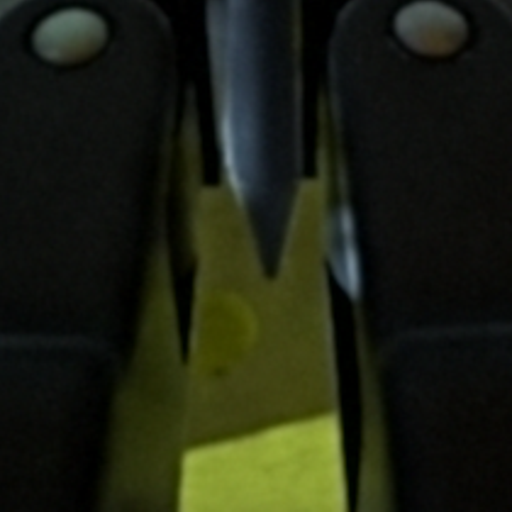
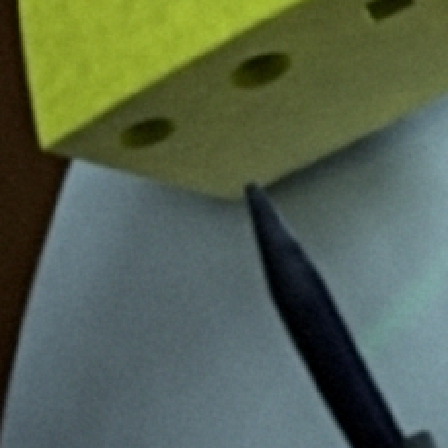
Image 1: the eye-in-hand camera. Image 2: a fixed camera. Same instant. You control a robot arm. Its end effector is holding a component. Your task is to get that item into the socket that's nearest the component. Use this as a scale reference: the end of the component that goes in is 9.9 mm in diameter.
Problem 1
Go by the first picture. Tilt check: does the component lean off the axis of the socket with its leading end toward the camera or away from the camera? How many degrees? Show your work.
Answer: Leading end at (271, 272)
30 mm back along its center line: (266, 90)
If it were straight, that would be at (267, 137)
The difference has a component of 51.7 px away from the camera
At about 7.21 px/mm, that's 51.7 / 7.21 = 7.2 mm
Its rear end leans asin(7.2 / 30) = 14° that way, so its leading end points toward the camera
So: 14 deg toward

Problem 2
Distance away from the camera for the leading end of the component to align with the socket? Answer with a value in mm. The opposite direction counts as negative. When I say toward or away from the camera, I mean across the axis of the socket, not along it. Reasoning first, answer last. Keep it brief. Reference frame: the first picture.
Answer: The first picture: leading end at (271, 272), socket at (212, 330)
The second picture: leading end at (249, 183), socket at (261, 70)
Let g be the gap along the axis, d the offset away from the first picture's camera, and s the offset to the right in the first picture
s ≈ 8.7 mm
In the first picture it looks 5.8 mm out along the axis: 0.43 g + 0.9 d - 0.06 s = 5.8
In the second picture it looks 16.9 mm out along the axis: 0.9 g + 0.43 d + 0.05 s = 16.9
Solving: g = 19.4 mm, d = -2.2 mm
So: +2.2
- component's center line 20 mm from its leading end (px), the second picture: (298, 291)
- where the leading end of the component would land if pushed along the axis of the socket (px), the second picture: (215, 86)
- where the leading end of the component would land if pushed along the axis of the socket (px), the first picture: (273, 339)

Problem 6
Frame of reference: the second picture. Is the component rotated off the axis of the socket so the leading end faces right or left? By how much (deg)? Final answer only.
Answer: 1 deg left
